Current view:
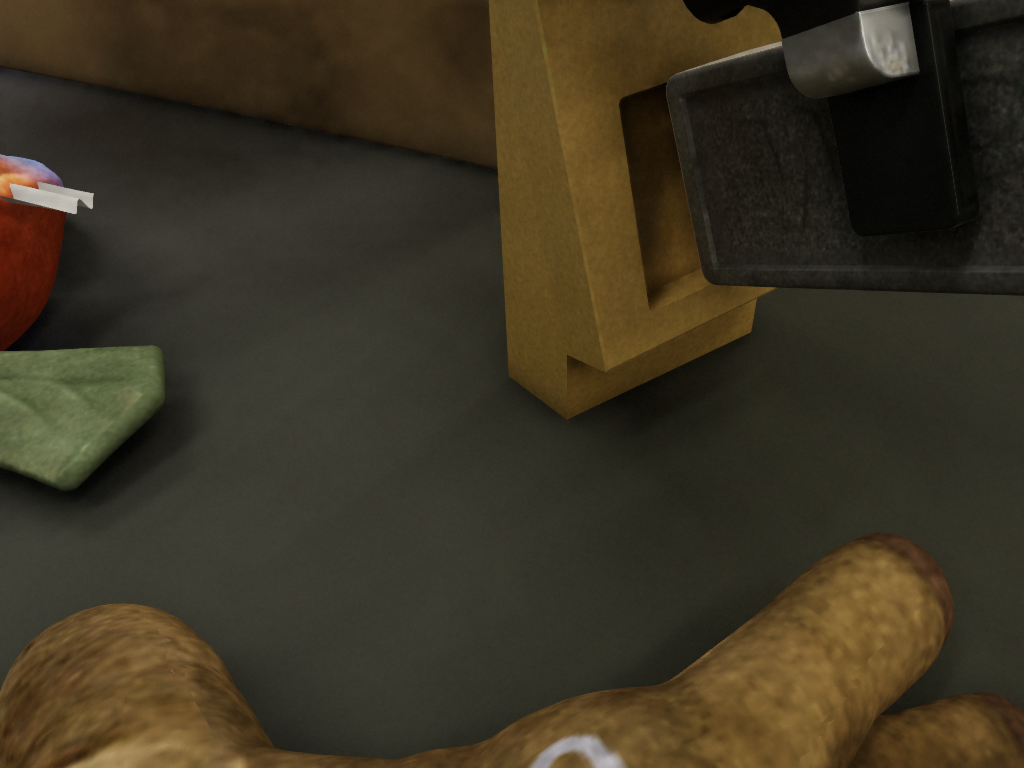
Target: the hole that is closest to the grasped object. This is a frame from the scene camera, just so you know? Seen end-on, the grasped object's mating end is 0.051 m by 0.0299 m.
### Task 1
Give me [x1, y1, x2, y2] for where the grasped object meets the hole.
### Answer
[394, 0, 1024, 630]
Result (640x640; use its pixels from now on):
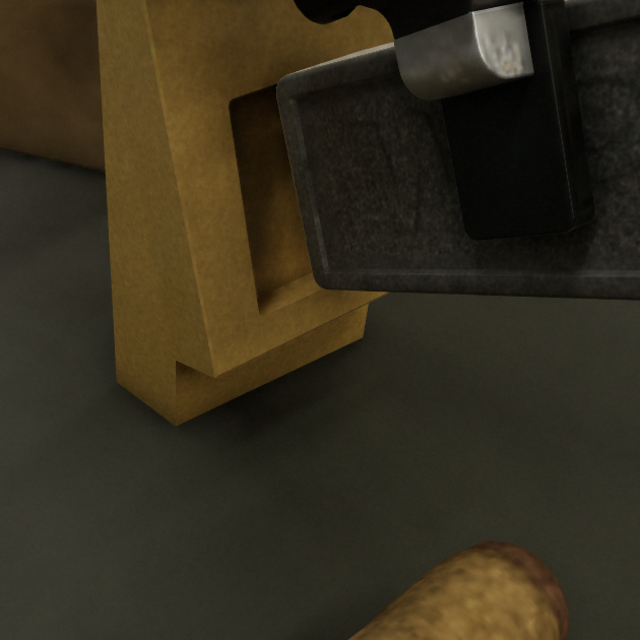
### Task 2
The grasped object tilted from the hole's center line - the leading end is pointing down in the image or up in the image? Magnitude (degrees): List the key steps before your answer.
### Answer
Leading end at (333, 172)
50 mm back along its center line: (519, 151)
If it were straight, that would be at (510, 191)
The difference has a component of 41.1 px up in the image
At about 5.31 px/mm, that's 41.1 / 5.31 = 7.7 mm
Its tail end leans asin(7.7 / 50) = 9° that way, so its leading end points down in the image
Answer: Down, 9°
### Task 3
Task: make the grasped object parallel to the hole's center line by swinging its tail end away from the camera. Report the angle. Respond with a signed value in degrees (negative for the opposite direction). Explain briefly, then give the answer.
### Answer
If it were straight, the grasped object would be seen about 44° from end-on
It's seen about 45° from end-on
Its tail end leans 45 - 44 = 1° farther from the camera, so its leading end points closer to the camera
Answer: -1
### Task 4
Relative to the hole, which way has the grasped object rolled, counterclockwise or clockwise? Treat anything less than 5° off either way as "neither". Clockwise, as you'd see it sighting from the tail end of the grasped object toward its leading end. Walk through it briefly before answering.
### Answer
Across its leading end, its midline runs from (313, 70) to (353, 267)
Matched to the hole, that would run from (311, 70) to (354, 266)
So it's rolled about 1° clockwise
Answer: neither
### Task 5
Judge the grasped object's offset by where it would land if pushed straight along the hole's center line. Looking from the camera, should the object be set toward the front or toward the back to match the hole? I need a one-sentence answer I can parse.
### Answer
It should be set toward the front.
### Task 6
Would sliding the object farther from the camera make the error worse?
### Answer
Yes
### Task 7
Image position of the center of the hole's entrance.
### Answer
(296, 194)
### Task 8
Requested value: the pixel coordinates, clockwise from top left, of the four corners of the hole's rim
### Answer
(224, 101), (333, 64), (356, 272), (260, 318)
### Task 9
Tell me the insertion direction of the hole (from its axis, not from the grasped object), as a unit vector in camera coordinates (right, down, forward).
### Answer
[-0.50, -0.28, 0.82]
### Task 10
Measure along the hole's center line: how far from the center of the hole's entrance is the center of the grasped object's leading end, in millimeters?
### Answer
8.4 mm
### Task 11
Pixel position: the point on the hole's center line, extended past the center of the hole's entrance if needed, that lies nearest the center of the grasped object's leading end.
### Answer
(318, 197)
